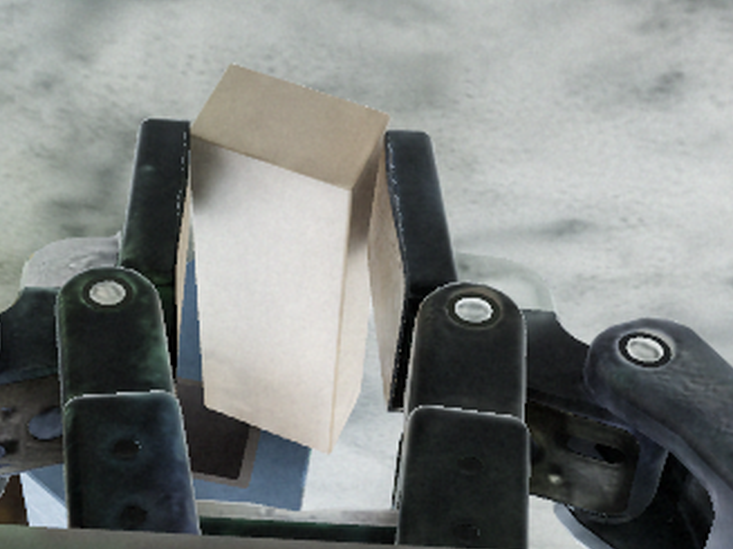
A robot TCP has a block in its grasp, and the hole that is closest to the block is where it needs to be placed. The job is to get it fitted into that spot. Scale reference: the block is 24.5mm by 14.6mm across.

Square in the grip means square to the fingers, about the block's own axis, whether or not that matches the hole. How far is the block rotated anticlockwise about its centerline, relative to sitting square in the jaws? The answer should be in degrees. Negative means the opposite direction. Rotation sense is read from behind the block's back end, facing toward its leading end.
-23
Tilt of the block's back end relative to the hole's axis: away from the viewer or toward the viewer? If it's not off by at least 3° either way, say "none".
none
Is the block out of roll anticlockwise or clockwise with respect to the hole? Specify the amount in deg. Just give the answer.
Clockwise, 13°
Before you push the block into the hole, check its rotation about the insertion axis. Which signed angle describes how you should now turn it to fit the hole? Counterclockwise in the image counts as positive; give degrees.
+13°
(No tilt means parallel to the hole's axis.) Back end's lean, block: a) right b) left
b
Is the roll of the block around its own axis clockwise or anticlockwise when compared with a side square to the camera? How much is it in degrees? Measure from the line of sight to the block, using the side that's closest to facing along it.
Clockwise, 22°
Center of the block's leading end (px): (282, 399)
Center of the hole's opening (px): (174, 424)
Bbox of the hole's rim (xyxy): [89, 370, 256, 480]
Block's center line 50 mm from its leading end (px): (286, 233)
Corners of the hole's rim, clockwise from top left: (113, 370), (256, 398), (238, 480), (89, 451)
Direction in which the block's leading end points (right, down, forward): [0.04, 0.56, 0.83]
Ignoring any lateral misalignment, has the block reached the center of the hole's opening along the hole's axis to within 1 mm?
No
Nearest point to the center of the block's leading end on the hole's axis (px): (174, 395)
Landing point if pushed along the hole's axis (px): (278, 428)
